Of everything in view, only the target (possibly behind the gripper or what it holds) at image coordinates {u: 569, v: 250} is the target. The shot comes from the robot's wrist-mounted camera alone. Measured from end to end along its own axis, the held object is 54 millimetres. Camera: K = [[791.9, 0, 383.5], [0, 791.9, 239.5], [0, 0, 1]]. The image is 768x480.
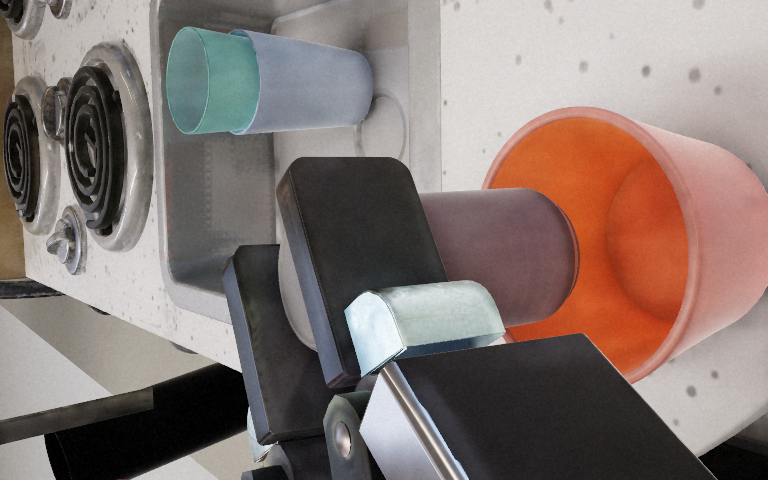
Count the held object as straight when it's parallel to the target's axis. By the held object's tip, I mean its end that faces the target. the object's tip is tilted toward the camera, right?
yes
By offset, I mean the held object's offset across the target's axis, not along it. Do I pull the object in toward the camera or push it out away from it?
Pull it in toward the camera, 5.7 mm.
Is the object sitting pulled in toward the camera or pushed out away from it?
Pushed out away from the camera, 5.7 mm.
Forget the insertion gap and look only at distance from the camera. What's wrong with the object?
Too far from the camera.
